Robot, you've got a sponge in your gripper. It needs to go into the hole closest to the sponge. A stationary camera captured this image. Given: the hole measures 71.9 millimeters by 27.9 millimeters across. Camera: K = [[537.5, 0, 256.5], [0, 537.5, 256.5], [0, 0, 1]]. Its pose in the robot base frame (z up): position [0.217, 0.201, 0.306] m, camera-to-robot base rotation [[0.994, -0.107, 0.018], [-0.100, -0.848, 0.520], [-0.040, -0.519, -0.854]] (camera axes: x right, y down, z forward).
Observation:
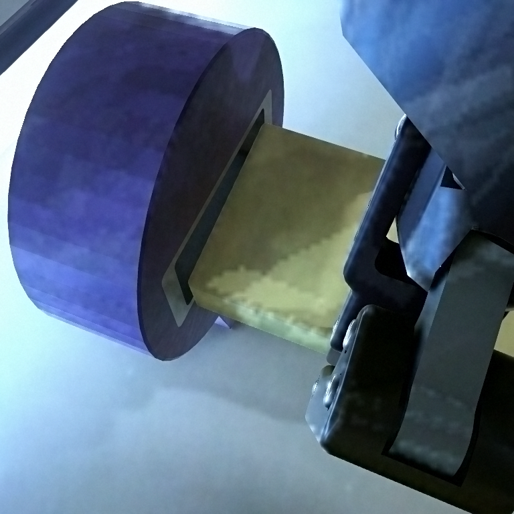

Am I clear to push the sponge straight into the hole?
Not yet. Swing the sponge's tail end 4° to the near side, pivoting on its leading end. Twist it 8° clockwise, as seen from its tail end. Shift the sponge 2 mm toward the top of the picture and 3 mm to the near side. Then guide it straight in.

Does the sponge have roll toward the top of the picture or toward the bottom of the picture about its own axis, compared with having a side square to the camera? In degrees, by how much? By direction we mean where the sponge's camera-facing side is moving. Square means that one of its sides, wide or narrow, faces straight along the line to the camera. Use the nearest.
25° up

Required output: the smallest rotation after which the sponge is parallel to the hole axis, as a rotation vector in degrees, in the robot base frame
[-2, -3, -1]

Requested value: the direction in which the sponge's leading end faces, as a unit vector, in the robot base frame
[-0.88, 0.46, 0.07]

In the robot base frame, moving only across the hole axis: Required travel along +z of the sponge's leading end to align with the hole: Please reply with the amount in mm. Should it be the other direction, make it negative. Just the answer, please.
4
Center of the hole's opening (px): (226, 203)
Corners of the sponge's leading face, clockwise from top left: (263, 119), (264, 155), (194, 305), (185, 283)
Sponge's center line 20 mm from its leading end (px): (281, 230)
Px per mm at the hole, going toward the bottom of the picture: 2.9

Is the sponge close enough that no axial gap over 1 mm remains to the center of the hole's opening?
Yes
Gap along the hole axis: 1 mm
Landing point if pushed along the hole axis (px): (227, 211)
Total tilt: 4°
